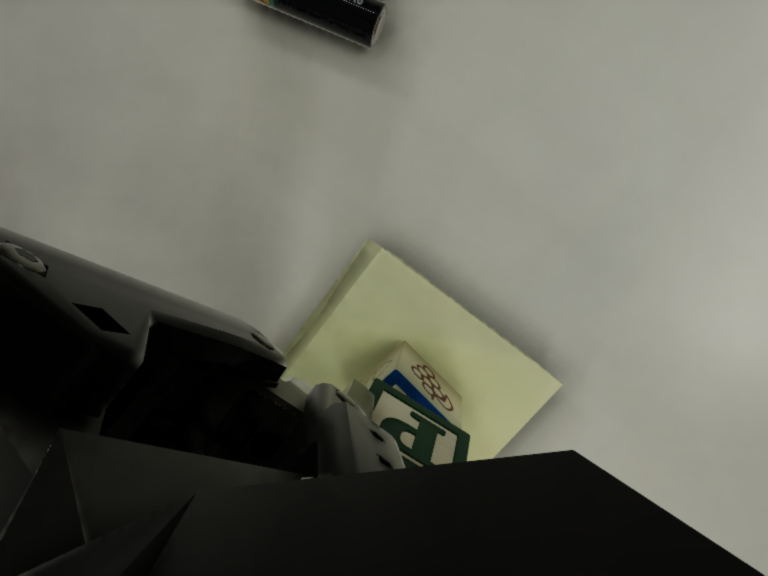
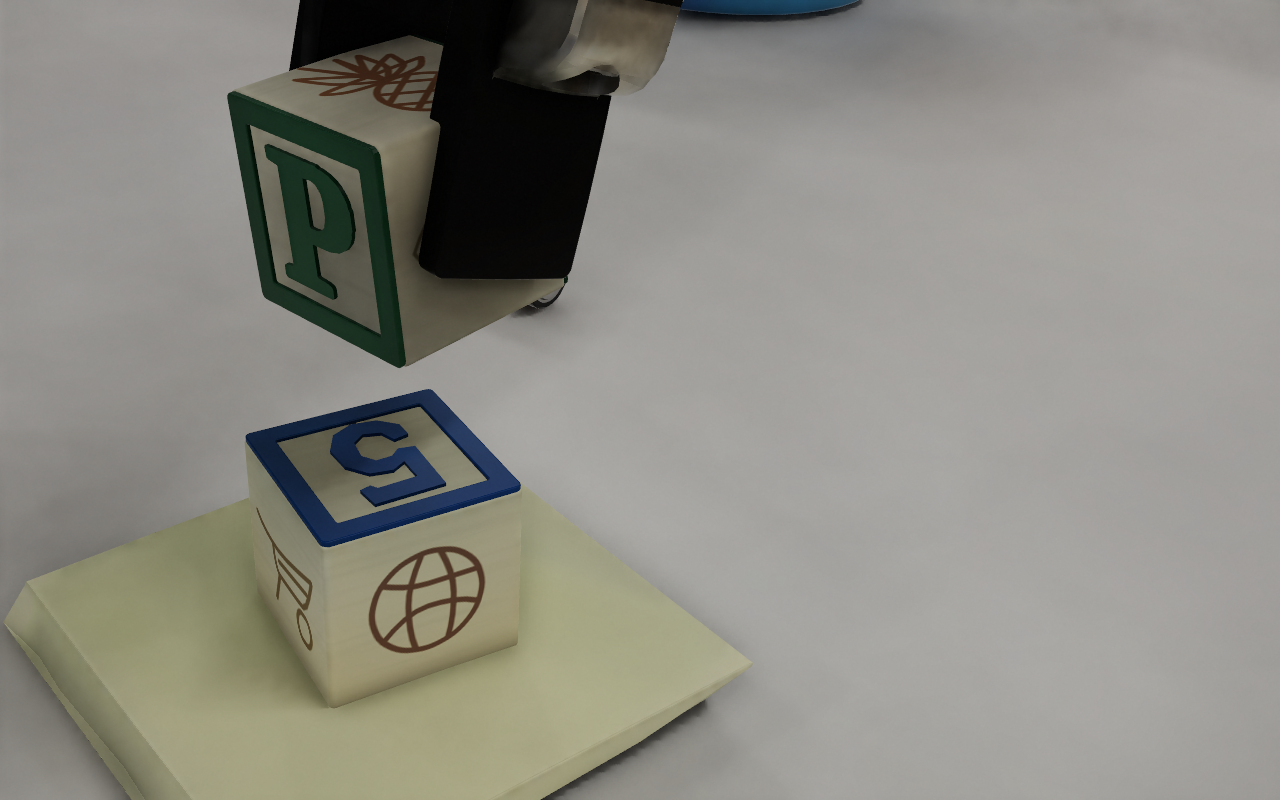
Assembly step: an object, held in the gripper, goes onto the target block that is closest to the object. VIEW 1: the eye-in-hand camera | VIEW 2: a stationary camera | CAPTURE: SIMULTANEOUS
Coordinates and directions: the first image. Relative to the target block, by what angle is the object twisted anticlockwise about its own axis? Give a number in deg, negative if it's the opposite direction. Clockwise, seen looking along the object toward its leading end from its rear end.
14.7
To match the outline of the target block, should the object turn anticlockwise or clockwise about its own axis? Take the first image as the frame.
clockwise
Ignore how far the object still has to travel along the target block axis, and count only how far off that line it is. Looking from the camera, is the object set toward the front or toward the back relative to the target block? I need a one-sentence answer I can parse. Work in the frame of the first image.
It is set toward the front.
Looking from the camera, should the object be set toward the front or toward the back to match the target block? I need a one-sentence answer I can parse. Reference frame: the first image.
It should be set toward the back.
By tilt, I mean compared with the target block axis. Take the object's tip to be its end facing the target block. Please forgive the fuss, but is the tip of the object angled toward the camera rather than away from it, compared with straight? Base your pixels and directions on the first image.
Yes
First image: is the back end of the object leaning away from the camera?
yes
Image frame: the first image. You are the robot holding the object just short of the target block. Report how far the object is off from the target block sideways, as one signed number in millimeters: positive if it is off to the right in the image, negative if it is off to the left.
+1 mm
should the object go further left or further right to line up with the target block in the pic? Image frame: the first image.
further left
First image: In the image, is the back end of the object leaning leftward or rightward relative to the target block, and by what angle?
Leftward, 3.9°
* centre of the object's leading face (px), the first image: (396, 445)
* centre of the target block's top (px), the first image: (395, 431)
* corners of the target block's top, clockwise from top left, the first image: (329, 428), (395, 368), (462, 434), (395, 491)
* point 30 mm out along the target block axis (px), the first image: (382, 483)
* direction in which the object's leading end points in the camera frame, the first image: [0.21, -0.27, 0.94]
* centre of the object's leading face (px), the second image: (416, 292)
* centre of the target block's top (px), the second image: (380, 459)
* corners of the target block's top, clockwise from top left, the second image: (240, 434), (430, 386), (524, 484), (321, 544)
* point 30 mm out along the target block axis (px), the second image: (374, 266)
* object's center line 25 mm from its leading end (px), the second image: (396, 118)
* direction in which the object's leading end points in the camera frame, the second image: [0.02, 0.84, 0.54]
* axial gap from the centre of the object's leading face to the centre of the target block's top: 2.3 cm
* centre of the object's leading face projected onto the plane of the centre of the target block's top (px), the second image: (418, 435)
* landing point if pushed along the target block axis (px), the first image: (404, 409)
